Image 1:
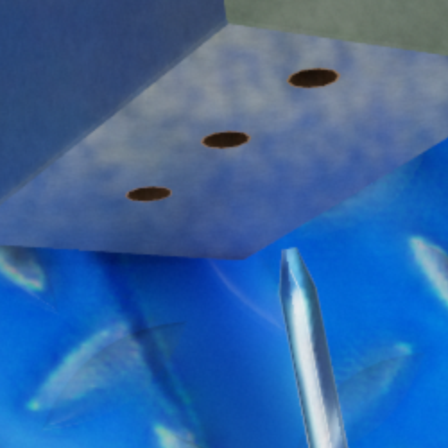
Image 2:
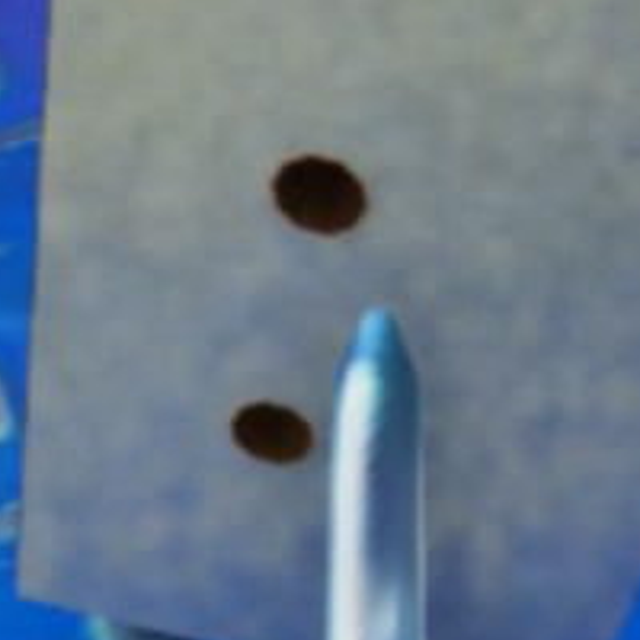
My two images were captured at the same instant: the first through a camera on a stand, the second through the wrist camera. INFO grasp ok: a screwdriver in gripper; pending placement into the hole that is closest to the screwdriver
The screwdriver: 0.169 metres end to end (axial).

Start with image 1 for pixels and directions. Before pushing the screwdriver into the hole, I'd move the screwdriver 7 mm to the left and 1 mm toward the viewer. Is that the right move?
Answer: Not yet. Swing the screwdriver's tail end 4° to the left and 11° toward the viewer, pivoting on its leading end. Then make that move, and push it straight in.
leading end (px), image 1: [289, 248]
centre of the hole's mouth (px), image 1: [225, 140]
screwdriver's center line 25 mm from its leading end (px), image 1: [322, 411]
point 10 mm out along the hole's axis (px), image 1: [233, 201]
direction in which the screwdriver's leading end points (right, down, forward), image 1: [-0.20, -0.98, 0.08]
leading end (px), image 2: [377, 319]
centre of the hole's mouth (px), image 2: [319, 196]
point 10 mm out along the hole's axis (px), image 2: [297, 268]
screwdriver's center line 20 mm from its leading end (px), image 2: [377, 545]
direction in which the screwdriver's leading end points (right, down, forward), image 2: [0.00, -0.83, 0.55]
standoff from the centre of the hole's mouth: 18 mm
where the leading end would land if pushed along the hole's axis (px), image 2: [411, 181]
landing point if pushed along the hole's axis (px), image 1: [273, 136]
